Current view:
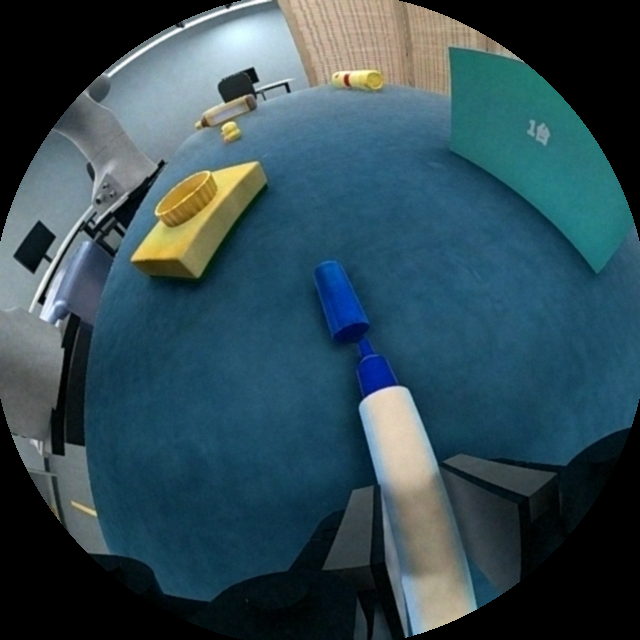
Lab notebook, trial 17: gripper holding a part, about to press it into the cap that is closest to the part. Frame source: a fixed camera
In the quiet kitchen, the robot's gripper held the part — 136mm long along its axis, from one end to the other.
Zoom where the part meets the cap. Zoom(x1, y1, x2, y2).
zoom(310, 270, 470, 430)
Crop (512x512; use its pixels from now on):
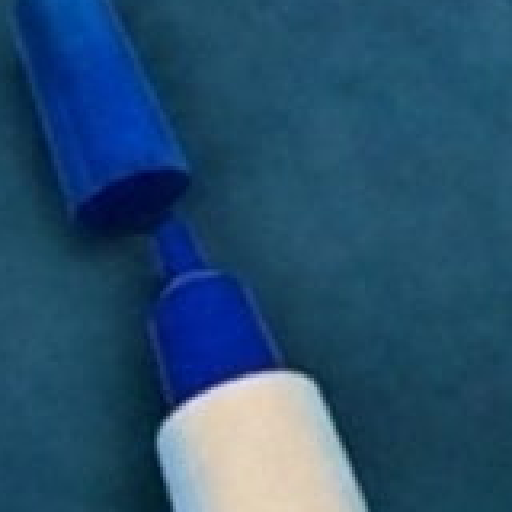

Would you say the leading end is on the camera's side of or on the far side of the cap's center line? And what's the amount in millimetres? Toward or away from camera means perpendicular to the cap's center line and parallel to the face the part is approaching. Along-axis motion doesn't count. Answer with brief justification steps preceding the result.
Leading end at (171, 234), cap at (133, 201)
Gap along the axis ≈ 6.3 mm
Pushed straight in, it lands at (151, 183)
Its miss has a component of 10.2 px towards the camera
Scale that way ≈ 3.6 px/mm
Offset = 10.2 / 3.6 = 2.8 mm
Final answer: 2.8 mm to the camera's side

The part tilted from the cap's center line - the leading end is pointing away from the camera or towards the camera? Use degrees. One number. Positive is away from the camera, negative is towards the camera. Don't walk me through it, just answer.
20

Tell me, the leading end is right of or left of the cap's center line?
Right

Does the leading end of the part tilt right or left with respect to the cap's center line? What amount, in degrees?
1° right

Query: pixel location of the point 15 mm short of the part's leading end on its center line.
(214, 350)

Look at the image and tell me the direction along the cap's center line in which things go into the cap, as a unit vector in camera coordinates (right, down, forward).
[-0.27, -0.84, 0.48]

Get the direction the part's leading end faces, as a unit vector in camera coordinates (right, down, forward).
[-0.14, -0.65, 0.74]

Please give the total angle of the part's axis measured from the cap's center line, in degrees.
20
